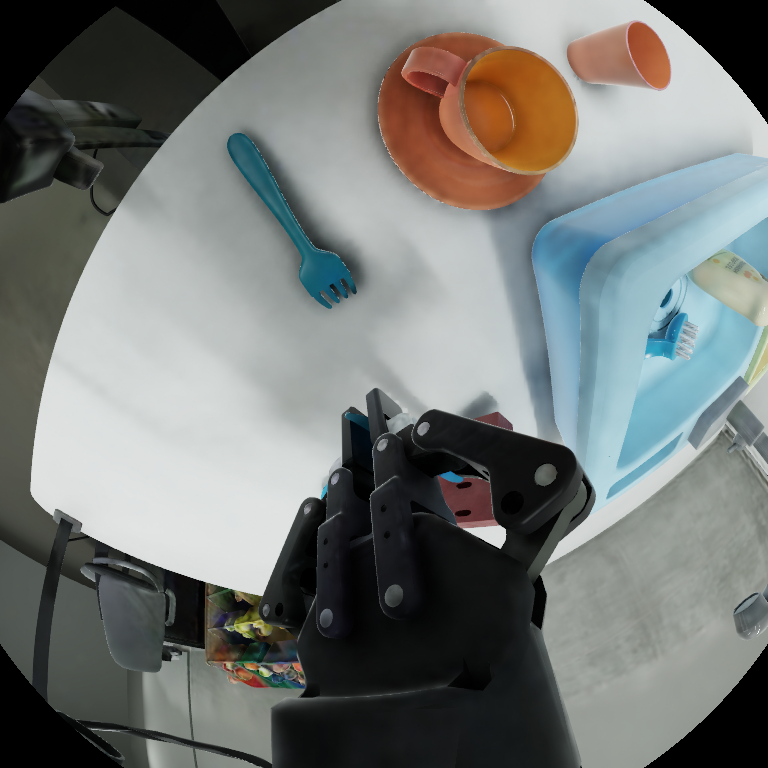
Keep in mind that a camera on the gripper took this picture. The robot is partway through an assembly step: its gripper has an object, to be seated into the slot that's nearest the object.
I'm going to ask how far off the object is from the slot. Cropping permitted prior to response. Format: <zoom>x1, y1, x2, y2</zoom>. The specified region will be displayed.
<zoom>400, 420, 500, 520</zoom>
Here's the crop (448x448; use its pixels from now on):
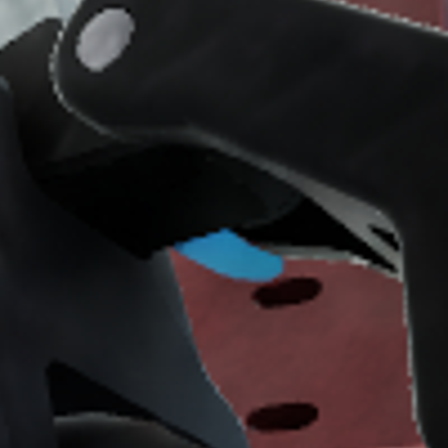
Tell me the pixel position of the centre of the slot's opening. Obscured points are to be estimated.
(286, 292)
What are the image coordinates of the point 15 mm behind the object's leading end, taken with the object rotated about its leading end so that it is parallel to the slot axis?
(212, 248)
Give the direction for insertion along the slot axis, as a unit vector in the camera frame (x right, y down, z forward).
[0.70, 0.46, 0.55]
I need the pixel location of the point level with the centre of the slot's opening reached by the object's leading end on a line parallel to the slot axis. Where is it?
(300, 288)
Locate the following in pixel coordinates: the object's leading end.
(267, 274)
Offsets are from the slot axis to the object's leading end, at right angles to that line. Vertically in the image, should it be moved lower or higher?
Lower
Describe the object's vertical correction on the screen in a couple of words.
Move it down
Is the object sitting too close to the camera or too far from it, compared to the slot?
Too close
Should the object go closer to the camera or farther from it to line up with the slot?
Farther
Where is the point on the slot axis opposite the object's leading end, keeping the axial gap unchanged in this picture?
(253, 277)
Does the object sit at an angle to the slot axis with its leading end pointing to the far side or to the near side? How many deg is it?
far side, 3.7°
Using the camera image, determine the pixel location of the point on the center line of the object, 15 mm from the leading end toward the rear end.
(220, 244)
